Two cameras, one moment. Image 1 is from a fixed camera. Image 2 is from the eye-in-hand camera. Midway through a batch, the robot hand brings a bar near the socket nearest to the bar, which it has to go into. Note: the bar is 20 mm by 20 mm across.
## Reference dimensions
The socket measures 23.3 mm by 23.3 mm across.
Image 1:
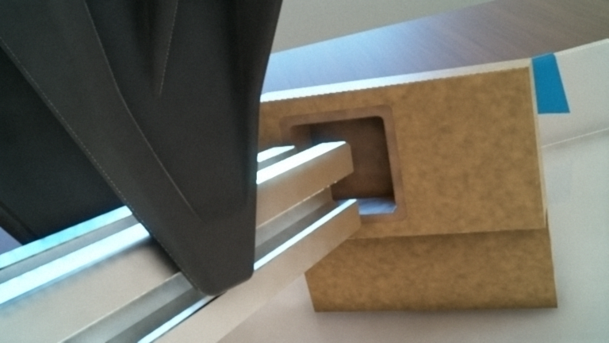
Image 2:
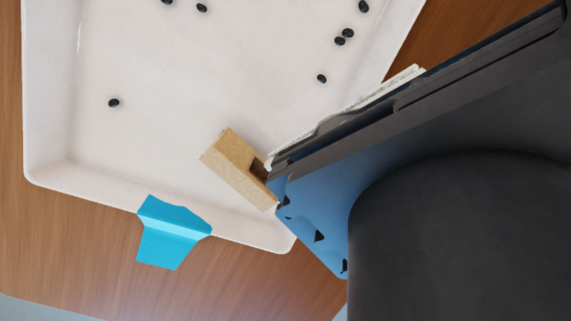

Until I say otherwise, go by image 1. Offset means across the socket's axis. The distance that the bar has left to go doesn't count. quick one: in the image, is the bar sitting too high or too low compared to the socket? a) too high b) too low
b
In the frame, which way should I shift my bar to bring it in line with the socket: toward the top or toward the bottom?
top
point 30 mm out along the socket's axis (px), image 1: (301, 205)
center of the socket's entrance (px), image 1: (342, 168)
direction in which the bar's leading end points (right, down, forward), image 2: [-0.78, 0.45, 0.44]
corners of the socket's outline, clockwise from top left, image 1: (288, 125), (382, 115), (397, 212), (304, 218)
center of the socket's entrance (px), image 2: (261, 172)
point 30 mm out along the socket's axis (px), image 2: (287, 152)
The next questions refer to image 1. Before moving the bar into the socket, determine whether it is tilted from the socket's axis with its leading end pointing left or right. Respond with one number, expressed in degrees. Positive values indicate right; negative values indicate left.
6
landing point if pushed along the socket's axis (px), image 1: (327, 176)
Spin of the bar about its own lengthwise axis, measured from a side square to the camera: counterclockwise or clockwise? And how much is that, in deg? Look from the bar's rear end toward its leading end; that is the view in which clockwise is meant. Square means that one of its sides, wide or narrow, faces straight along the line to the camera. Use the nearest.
clockwise, 23 deg
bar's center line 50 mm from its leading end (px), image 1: (195, 255)
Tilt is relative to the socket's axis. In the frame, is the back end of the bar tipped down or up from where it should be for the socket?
up
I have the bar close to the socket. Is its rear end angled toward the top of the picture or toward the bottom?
Top
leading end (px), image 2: (273, 167)
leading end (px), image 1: (315, 188)
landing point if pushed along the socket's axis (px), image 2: (265, 173)
